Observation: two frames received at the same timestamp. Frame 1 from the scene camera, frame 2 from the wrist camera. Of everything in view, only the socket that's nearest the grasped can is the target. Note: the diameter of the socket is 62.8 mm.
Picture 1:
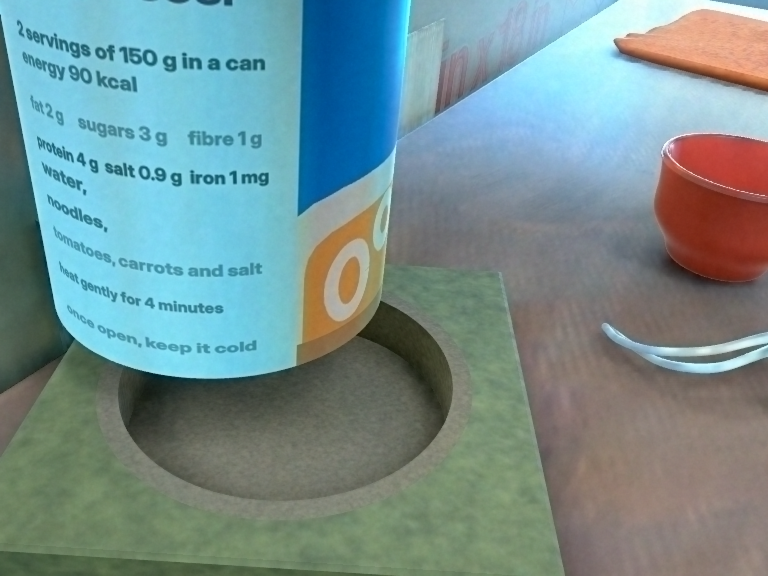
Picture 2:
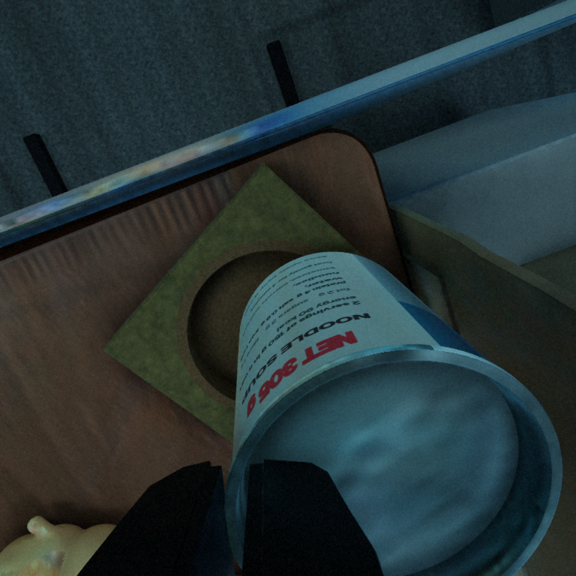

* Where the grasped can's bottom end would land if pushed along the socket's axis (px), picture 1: [228, 327]
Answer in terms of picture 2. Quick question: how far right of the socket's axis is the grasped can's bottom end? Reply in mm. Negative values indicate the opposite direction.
19
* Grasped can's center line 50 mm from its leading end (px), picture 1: [215, 16]
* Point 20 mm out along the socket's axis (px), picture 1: [289, 284]
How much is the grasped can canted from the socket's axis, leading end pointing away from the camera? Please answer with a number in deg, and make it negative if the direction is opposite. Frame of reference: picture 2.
-1
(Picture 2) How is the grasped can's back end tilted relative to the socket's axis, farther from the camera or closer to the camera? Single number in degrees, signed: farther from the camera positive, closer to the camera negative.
1
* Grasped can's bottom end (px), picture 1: [225, 279]
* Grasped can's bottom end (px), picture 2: [328, 338]
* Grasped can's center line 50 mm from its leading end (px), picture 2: [361, 419]
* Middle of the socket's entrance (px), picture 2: [272, 333]
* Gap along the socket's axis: 12 mm
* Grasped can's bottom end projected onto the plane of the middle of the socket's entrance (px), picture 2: [322, 326]
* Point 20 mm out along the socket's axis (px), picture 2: [275, 355]
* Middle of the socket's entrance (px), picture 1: [290, 371]
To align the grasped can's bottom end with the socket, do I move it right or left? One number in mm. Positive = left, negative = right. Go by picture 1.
-12
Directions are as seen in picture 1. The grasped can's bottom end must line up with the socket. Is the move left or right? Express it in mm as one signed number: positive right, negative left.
12
